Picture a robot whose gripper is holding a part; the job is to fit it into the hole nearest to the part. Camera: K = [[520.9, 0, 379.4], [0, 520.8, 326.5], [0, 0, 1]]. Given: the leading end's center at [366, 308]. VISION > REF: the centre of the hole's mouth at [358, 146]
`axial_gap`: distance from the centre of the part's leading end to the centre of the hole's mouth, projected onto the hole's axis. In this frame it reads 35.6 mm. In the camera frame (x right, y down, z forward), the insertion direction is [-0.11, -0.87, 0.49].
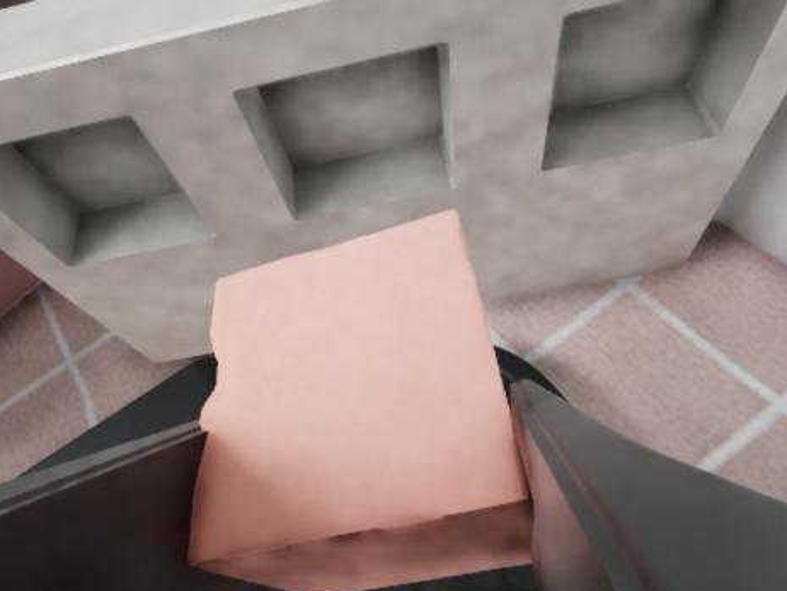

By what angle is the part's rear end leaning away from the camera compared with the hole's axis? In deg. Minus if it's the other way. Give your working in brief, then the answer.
If it were straight, the part would be seen about 59° from end-on
It's seen about 53° from end-on
Its rear end leans 59 - 53 = 6° towards the camera, so its leading end points away from the camera
Final answer: -6
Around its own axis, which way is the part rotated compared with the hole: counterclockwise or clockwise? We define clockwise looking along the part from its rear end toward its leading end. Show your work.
Across its leading end, its midline runs from [266, 335] to [474, 279]
Matched to the hole, that would run from [261, 328] to [475, 287]
So it's rolled about 7° counterclockwise
Final answer: Counterclockwise
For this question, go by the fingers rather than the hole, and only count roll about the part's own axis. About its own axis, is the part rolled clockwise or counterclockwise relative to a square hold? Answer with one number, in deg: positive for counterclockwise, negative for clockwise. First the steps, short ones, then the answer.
Across its leading end, its midline runs from [266, 335] to [474, 279]
Square in the fingers, that would run from [263, 331] to [475, 284]
So it's rolled about 4° counterclockwise
Final answer: 4
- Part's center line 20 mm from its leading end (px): [379, 428]
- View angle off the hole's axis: 42°
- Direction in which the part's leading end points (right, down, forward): [-0.10, -0.81, 0.57]
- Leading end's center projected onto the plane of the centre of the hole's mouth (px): [348, 146]
